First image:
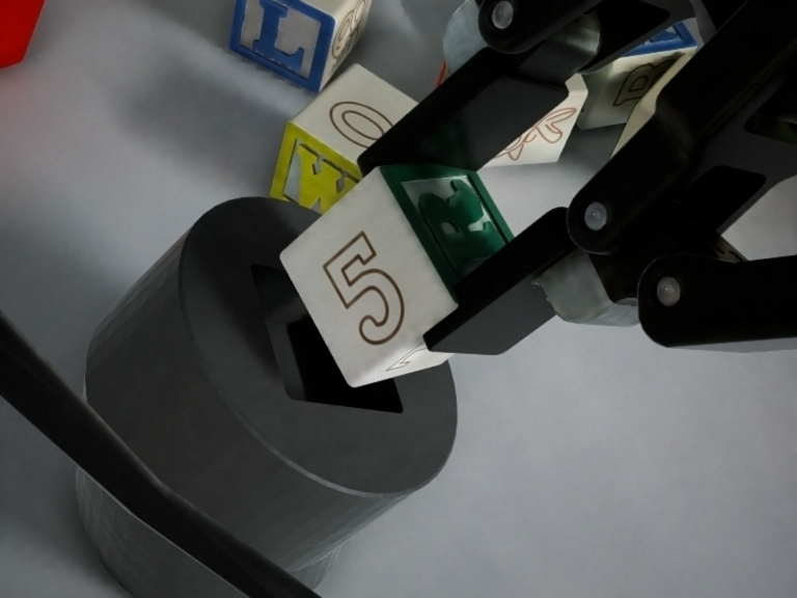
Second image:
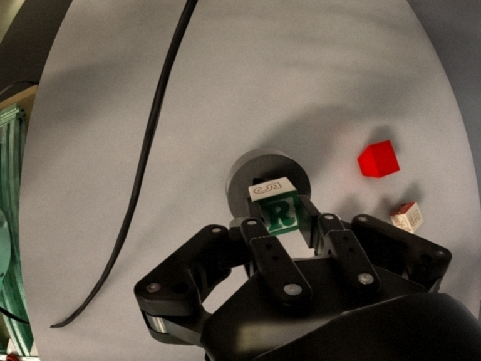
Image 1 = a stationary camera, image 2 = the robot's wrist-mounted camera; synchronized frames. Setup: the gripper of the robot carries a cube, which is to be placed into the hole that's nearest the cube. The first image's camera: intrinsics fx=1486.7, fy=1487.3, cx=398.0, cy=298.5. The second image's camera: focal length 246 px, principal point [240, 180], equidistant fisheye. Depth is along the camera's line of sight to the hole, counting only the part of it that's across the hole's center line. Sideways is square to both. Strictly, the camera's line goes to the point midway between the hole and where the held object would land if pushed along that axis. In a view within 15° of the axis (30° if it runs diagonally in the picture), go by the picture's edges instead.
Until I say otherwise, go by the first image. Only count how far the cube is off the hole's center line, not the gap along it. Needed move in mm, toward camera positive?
-3 mm
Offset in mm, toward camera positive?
3 mm
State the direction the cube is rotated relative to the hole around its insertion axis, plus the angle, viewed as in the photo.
counterclockwise, 18°
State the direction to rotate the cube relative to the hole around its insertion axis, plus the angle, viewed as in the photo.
clockwise, 18°
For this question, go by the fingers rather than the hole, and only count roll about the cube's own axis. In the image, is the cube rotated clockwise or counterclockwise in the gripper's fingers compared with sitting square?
counterclockwise
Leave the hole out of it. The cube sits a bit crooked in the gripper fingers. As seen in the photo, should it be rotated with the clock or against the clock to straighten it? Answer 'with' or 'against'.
with
